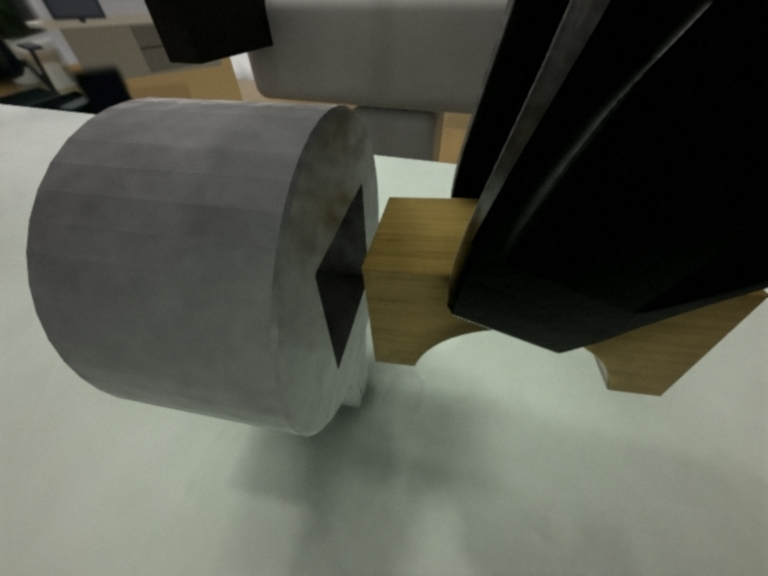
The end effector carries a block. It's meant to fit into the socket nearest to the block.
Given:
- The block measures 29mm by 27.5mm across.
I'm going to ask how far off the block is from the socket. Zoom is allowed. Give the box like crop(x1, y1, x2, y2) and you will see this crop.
crop(260, 130, 550, 420)
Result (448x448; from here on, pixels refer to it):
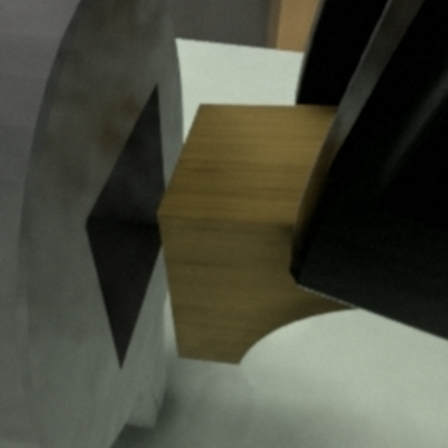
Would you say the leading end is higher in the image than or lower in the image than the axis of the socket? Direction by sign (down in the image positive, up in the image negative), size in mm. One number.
-1
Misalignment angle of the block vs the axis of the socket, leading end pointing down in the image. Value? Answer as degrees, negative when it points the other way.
3
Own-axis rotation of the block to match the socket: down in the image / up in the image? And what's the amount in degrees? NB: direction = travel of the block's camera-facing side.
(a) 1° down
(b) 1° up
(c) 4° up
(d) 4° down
d
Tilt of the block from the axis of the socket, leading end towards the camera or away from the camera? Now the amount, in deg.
Away, 2°
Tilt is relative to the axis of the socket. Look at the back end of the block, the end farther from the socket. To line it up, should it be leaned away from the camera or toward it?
Away
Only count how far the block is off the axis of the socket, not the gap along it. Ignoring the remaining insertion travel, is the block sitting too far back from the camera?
Yes.
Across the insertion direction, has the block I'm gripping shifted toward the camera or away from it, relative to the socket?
It has shifted away from the camera.
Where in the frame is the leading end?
(188, 228)
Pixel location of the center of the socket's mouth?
(139, 225)
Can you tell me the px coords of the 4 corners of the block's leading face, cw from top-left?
(200, 101), (207, 234), (176, 359), (155, 216)
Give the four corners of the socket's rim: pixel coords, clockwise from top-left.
(157, 79), (167, 226), (120, 371), (84, 223)
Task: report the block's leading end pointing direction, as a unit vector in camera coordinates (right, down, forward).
[-0.98, -0.08, 0.18]
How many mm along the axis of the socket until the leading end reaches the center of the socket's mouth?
7 mm
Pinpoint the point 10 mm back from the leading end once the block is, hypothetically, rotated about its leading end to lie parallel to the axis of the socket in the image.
(253, 236)
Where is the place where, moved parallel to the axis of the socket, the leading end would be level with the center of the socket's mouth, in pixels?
(144, 222)
